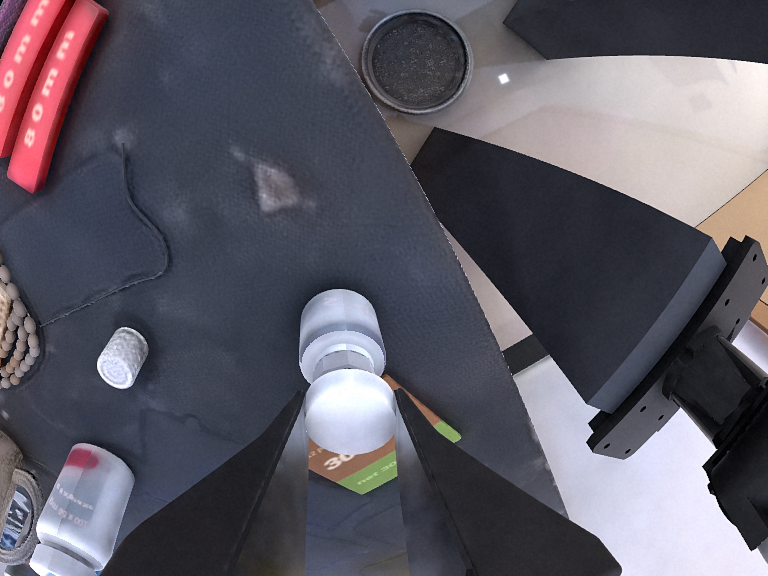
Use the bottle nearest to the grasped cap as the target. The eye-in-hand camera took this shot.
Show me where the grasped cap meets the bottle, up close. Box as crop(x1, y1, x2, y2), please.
crop(290, 300, 440, 450)
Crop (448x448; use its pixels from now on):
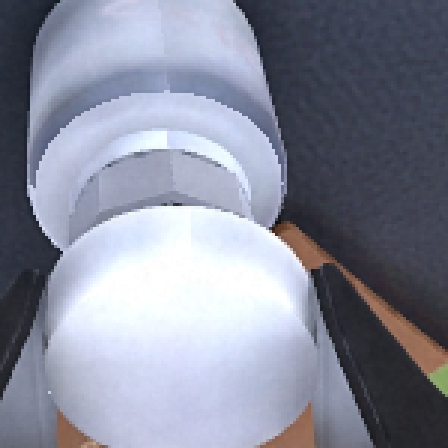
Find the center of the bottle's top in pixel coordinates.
(166, 266)
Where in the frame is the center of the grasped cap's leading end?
(179, 300)
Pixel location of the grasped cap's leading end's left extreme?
(47, 305)
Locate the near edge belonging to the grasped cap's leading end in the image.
(169, 196)
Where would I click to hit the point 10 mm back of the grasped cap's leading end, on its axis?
(180, 370)
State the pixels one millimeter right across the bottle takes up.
8.9
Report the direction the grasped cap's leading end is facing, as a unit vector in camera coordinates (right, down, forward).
[-0.08, -0.44, 0.90]
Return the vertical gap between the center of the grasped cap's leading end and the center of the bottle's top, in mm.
11 mm
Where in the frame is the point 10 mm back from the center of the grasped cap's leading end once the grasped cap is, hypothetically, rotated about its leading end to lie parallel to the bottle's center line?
(186, 372)
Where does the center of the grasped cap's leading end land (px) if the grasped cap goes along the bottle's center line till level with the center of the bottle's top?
(172, 231)
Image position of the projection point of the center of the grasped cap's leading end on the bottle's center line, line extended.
(172, 335)
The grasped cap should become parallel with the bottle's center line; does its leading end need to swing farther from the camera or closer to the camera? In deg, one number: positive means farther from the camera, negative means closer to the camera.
-2
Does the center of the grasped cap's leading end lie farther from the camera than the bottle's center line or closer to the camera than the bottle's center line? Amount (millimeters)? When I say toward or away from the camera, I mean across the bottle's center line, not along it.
closer, 5 mm
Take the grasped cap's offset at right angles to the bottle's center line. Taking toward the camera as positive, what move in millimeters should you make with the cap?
-5 mm
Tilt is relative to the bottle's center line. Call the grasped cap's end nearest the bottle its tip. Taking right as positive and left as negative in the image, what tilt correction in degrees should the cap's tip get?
-3°
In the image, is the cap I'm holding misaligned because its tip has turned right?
Yes
